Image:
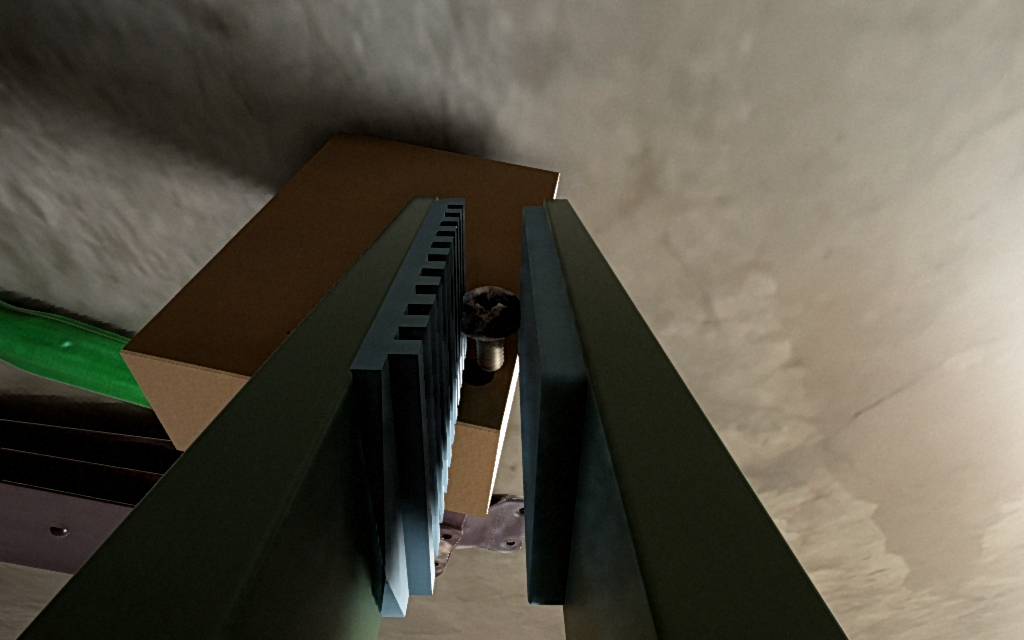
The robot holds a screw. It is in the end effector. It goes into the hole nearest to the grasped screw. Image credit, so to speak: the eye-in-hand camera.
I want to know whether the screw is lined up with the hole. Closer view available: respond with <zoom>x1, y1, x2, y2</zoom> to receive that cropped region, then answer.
<zoom>420, 260, 570, 410</zoom>
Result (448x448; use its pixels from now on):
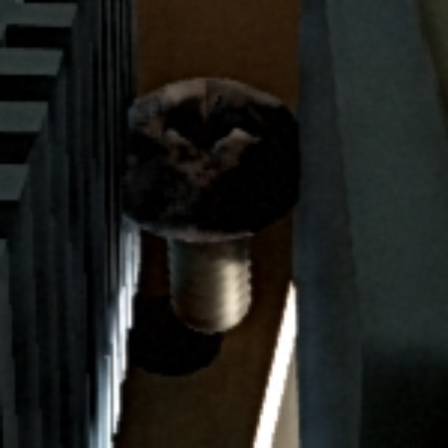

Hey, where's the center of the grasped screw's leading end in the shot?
(210,305)

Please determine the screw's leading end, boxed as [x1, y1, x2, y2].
[171, 276, 250, 336]

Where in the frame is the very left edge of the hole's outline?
(116,328)

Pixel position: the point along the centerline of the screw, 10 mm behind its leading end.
(206,173)

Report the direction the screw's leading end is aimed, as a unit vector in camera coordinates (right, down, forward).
[-0.01, 0.70, 0.71]

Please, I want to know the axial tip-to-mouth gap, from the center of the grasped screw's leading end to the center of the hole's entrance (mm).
1.8 mm

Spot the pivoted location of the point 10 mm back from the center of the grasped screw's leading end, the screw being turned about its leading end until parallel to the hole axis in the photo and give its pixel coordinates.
(228,170)

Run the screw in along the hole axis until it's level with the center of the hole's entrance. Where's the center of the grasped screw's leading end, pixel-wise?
(208,327)

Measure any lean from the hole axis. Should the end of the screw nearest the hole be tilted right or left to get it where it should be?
left

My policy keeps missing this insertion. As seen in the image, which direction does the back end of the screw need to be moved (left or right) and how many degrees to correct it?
Right, 6 degrees

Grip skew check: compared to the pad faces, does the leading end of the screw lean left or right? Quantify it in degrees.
Right, 1°

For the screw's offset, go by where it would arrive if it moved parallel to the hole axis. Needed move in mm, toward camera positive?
0.8 mm

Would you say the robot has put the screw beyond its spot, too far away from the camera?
Yes

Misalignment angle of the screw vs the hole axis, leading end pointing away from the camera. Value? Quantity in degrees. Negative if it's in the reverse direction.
2

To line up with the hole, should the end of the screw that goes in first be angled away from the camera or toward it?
toward

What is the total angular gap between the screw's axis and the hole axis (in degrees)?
6°
